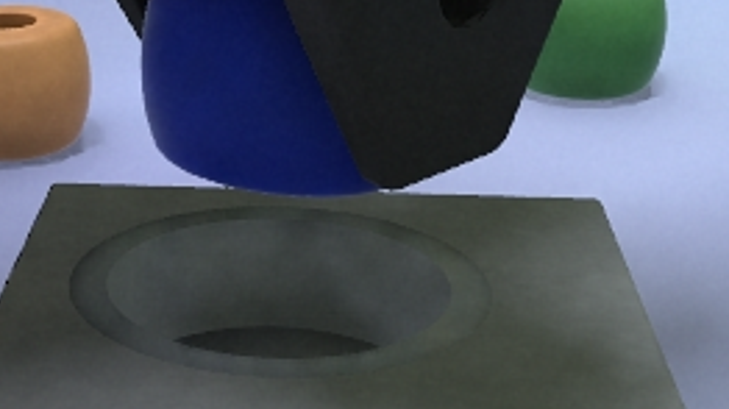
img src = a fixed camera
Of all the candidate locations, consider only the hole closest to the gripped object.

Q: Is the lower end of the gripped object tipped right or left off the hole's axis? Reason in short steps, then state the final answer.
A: Lower end at [282, 163]
10 mm back along its center line: [292, 61]
If it were straight, that would be at [283, 62]
The difference has a component of 9.1 px right
At about 10.81 px/mm, that's 9.1 / 10.81 = 0.8 mm
Its back end leans asin(0.8 / 10) = 5° that way, so its lower end points left
Final answer: left

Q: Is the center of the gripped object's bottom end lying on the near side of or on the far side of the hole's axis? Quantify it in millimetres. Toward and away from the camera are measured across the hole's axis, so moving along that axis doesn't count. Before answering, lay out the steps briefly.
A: Lower end at [282, 163], hole at [276, 282]
Gap along the axis ≈ 12.4 mm
Pushed straight in, it lands at [280, 282]
Its miss has a component of 0.3 px to the near side
Scale that way ≈ 4.15 px/mm
Offset = 0.3 / 4.15 = 0.1 mm
Final answer: 0.1 mm to the near side

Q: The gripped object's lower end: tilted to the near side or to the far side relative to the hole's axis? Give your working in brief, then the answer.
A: If it were straight, the gripped object would be seen about 70° from end-on
It's seen about 74° from end-on
Its back end leans 74 - 70 = 4° to the far side, so its lower end points to the near side
Final answer: near side
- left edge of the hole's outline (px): [107, 277]
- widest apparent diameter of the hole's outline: 345 px
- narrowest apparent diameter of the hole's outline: 139 px
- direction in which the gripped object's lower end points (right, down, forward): [-0.06, 0.96, 0.28]
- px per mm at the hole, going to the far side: 4.2
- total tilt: 6 degrees
